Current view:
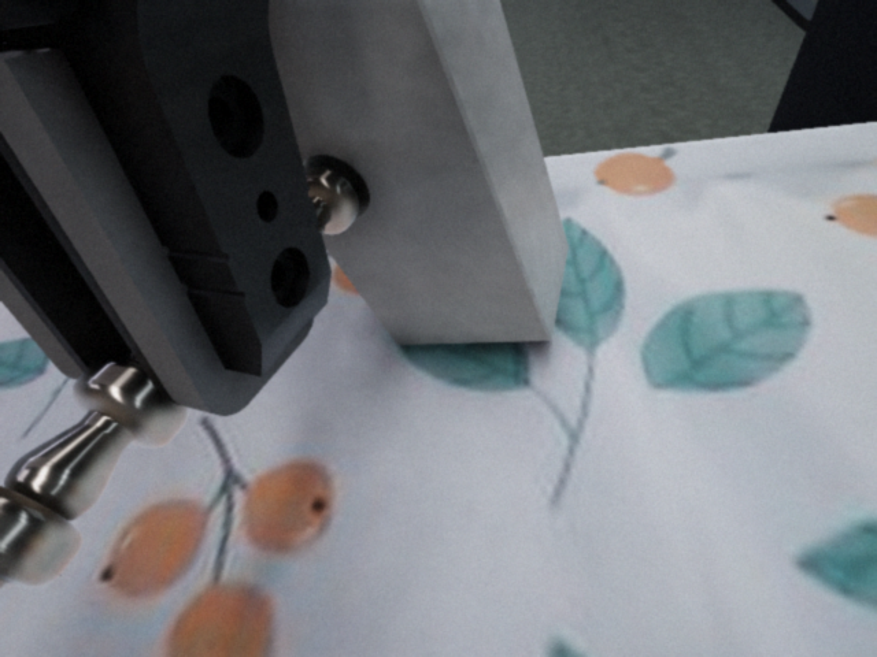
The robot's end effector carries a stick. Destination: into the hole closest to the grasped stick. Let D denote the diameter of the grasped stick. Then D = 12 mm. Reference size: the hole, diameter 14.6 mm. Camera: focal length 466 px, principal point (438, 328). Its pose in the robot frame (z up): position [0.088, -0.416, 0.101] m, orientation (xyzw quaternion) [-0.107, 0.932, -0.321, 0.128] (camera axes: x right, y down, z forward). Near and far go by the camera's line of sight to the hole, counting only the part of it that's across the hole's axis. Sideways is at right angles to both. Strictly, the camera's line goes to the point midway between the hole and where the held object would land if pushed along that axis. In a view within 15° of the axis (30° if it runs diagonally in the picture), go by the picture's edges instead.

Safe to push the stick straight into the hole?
Not yet. Swing the stick's tail end 6.0° to the right and 4.2° away from the viewer, pivoting on its leading end. Shift the stick 2.5 mm away from the viewer. Then slide it straight in.
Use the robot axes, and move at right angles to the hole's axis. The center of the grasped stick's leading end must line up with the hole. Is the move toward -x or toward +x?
+x
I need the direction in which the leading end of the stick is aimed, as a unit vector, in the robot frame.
[-0.02, -0.99, -0.13]
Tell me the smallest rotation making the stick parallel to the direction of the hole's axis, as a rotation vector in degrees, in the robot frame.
[-7, 0, 1]
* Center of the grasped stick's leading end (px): (332, 194)
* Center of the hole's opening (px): (334, 188)
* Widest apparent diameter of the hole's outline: 79 px
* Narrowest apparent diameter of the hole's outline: 52 px
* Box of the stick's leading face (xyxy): [304, 163, 361, 221]
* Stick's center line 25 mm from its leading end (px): (255, 275)
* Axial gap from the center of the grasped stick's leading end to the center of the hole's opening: 3.9 mm
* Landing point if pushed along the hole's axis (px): (341, 181)
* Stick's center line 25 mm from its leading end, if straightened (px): (267, 290)
